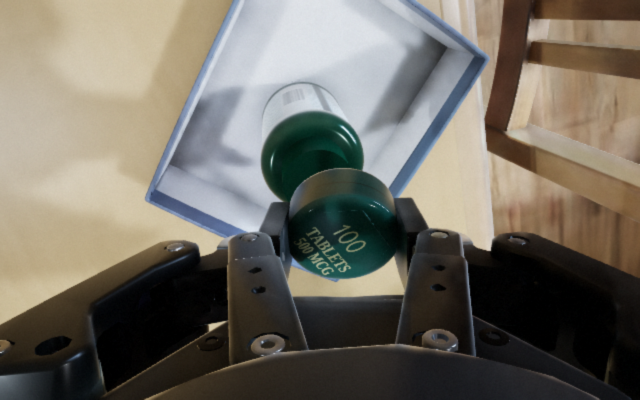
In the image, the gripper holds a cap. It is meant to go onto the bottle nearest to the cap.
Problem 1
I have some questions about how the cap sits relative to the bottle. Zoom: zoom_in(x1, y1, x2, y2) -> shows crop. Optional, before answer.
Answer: zoom_in(280, 120, 450, 290)
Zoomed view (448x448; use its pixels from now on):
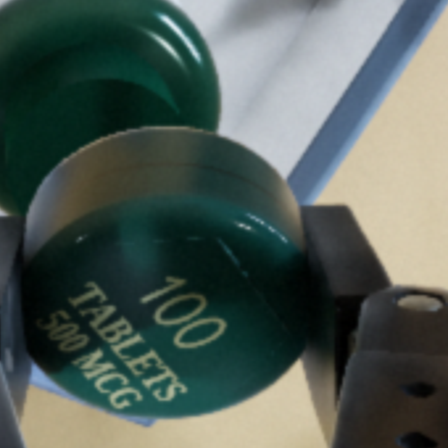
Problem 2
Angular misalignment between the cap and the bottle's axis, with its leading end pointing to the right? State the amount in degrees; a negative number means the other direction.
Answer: 9.5
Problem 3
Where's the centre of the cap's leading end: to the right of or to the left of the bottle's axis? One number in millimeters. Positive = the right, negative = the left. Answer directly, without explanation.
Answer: 5.9
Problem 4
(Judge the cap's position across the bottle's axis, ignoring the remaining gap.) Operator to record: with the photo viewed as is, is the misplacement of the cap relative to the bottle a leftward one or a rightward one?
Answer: Rightward
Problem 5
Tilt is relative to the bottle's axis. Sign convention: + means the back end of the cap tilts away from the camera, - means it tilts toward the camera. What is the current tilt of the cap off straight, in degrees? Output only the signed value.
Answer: +11.2
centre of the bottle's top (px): x=101, y=167
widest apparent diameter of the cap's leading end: 277 px
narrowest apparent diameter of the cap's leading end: 213 px
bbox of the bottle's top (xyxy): [7, 78, 194, 251]
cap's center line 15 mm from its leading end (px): x=166, y=310
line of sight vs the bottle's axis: 23.7°
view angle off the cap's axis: 39.7°
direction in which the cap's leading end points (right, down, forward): [0.01, -0.62, 0.78]
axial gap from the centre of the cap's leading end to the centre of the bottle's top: 28.9 mm
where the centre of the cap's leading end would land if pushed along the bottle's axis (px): x=136, y=160
